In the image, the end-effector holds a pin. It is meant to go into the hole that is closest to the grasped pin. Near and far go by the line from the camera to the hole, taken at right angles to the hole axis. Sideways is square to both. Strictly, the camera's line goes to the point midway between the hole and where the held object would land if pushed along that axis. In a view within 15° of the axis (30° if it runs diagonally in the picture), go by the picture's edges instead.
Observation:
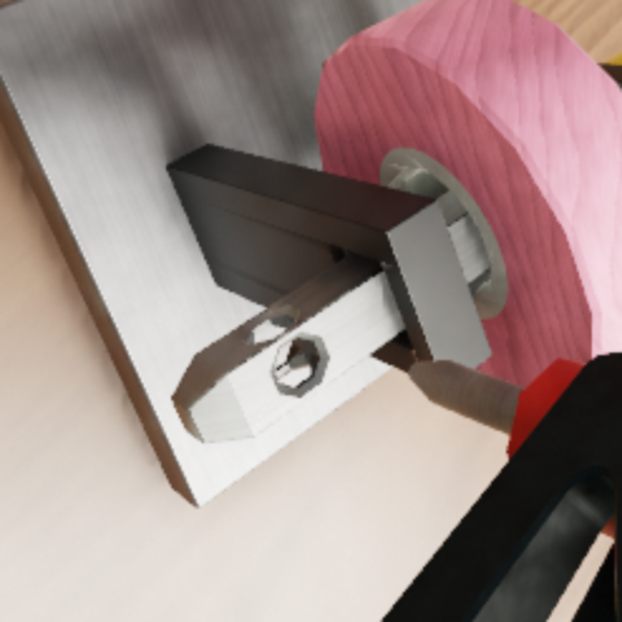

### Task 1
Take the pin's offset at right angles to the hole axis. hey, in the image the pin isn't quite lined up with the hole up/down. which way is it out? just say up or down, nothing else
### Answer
up

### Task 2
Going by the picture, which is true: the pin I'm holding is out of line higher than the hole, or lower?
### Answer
higher

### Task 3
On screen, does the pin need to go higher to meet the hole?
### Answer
No

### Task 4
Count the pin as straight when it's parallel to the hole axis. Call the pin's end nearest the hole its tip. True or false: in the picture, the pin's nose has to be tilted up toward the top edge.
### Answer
True

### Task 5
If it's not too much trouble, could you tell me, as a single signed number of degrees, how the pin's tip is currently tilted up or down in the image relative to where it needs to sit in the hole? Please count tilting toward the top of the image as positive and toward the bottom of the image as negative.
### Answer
-2°
